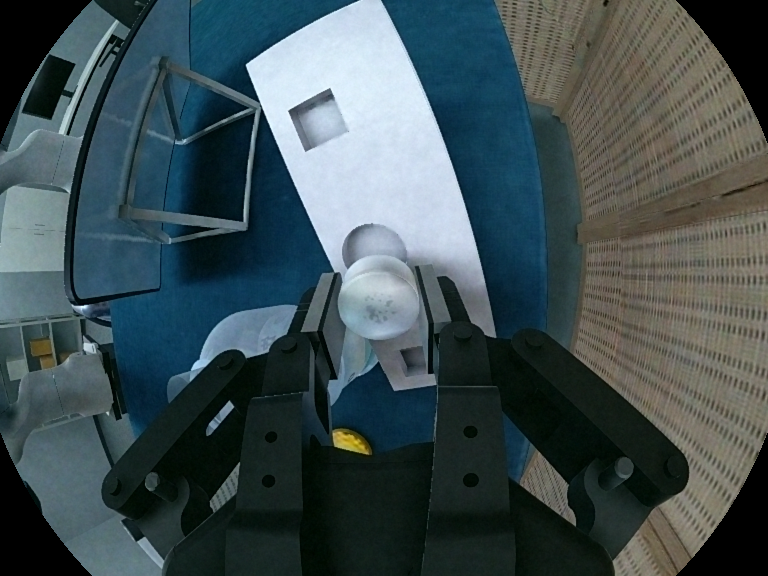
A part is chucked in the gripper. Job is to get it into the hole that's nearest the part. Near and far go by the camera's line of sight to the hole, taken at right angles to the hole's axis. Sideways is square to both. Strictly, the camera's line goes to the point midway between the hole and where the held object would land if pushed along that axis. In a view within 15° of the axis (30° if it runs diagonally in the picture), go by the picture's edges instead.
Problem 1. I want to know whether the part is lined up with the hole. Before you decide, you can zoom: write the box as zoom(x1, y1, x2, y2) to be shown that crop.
zoom(310, 200, 470, 360)
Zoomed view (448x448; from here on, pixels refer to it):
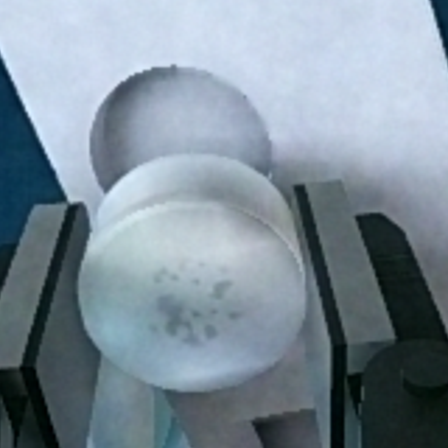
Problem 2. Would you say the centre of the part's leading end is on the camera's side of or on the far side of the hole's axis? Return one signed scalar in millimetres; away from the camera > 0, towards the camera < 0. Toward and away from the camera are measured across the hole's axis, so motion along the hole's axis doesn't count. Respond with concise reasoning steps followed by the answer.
Leading end at (194, 248), hole at (178, 156)
Gap along the axis ≈ 25.7 mm
Pushed straight in, it lands at (222, 177)
Its miss has a component of 1.4 px away from the camera
Scale that way ≈ 5.24 px/mm
Offset = 1.4 / 5.24 = 0.3 mm
Answer: 0.3
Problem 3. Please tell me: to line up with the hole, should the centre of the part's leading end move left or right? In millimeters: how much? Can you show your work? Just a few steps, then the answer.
Leading end at (194, 248), hole at (178, 156)
Gap along the axis ≈ 25.7 mm
Pushed straight in, it lands at (222, 177)
Its miss has a component of 48.5 px right
Scale that way ≈ 5.79 px/mm
Offset = 48.5 / 5.79 = 8.4 mm
Answer: left, 8.4 mm
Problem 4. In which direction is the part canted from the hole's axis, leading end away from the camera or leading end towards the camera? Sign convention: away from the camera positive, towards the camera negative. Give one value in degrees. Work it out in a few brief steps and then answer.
Leading end at (194, 248)
10 mm back along its center line: (192, 284)
If it were straight, that would be at (180, 284)
The difference has a component of 4.3 px towards the camera
At about 6.26 px/mm, that's 4.3 / 6.26 = 0.7 mm
Its tail end leans asin(0.7 / 10) = 4° that way, so its leading end points away from the camera
Answer: 4
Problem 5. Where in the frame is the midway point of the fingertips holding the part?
(193, 274)
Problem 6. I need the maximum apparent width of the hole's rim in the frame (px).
186 px
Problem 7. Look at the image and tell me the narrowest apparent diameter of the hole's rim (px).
168 px
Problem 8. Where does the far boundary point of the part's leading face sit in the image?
(157, 327)
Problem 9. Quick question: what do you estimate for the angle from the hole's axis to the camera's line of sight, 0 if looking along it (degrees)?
25°
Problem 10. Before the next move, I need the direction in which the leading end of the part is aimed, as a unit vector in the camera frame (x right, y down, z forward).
[0.01, -0.48, 0.88]
